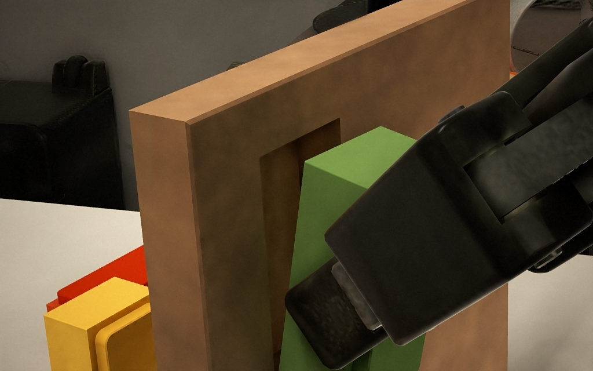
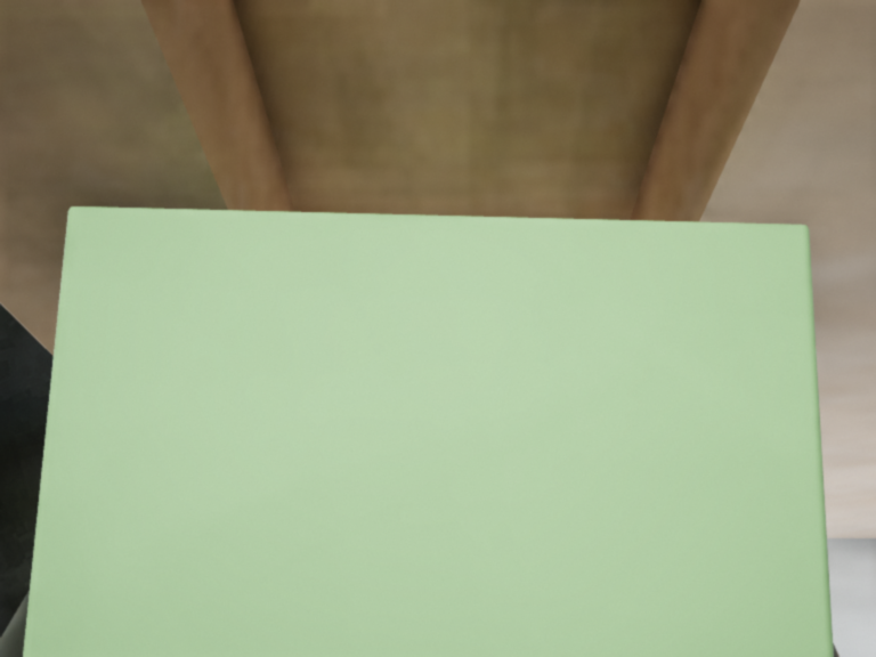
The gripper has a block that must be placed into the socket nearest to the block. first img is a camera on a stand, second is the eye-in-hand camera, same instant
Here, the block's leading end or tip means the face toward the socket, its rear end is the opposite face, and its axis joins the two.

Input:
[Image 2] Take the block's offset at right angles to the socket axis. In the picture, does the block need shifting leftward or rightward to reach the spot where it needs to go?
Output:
It needs shifting rightward.

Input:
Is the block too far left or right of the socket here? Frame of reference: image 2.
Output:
left

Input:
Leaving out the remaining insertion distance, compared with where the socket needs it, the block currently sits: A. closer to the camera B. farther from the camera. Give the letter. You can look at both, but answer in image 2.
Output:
A

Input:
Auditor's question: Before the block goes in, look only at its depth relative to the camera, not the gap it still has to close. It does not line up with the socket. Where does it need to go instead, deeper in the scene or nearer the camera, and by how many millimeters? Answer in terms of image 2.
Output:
Deeper in the scene, 2.4 mm

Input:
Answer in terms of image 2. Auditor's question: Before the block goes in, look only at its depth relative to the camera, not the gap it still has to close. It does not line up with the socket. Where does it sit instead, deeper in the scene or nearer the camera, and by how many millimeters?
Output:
Nearer the camera, 2.4 mm

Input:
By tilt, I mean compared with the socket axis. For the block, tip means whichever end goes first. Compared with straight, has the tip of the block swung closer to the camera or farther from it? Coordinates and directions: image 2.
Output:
closer

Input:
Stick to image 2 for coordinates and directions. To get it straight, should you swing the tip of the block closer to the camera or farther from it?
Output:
farther
